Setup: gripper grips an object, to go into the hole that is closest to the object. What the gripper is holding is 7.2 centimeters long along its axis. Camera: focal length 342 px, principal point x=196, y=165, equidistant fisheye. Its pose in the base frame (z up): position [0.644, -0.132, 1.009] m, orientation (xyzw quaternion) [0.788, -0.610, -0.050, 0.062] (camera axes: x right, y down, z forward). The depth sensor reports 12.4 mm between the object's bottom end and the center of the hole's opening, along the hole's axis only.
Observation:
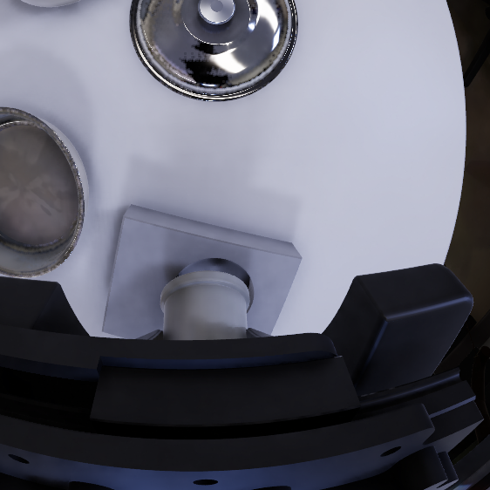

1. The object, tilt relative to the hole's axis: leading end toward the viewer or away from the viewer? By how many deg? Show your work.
If it were straight, the object would be seen about 31° from end-on
It's seen about 57° from end-on
Its tail end leans 57 - 31 = 26° away from the viewer, so its leading end points toward the viewer
Answer: toward, 26 degrees
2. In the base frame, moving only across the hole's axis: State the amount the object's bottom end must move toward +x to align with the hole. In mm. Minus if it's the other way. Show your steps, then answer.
Move to the right ≈ 3.9 mm, along [0.31, -0.95, 0.00]
Move away from the viewer ≈ 7.8 mm, along [-0.95, -0.31, 0.00]
x: 3.9 × 0.31 + 7.8 × -0.95 = -6.2 mm
Answer: -6.2
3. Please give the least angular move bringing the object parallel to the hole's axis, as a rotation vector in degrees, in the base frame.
[-7, 24, 0]
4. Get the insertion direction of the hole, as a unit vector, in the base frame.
[0.00, 0.00, -1.00]
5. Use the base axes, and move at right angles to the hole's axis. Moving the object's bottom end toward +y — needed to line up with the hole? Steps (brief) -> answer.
Move to the right ≈ 3.9 mm, along [0.31, -0.95, 0.00]
Move away from the viewer ≈ 7.8 mm, along [-0.95, -0.31, 0.00]
y: 3.9 × -0.95 + 7.8 × -0.31 = -6.1 mm
Answer: no
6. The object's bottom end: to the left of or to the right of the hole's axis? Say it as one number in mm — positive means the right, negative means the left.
-3.9
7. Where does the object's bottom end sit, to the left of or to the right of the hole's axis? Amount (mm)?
left, 3.9 mm
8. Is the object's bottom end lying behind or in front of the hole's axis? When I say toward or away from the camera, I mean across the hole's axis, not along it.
in front
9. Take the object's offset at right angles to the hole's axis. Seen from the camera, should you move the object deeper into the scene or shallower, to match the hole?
Deeper
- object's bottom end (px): x=204, y=296
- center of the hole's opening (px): x=212, y=297
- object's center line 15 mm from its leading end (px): x=205, y=321
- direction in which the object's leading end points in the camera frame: [-0.01, -0.57, 0.82]
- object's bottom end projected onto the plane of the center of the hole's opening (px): x=204, y=285
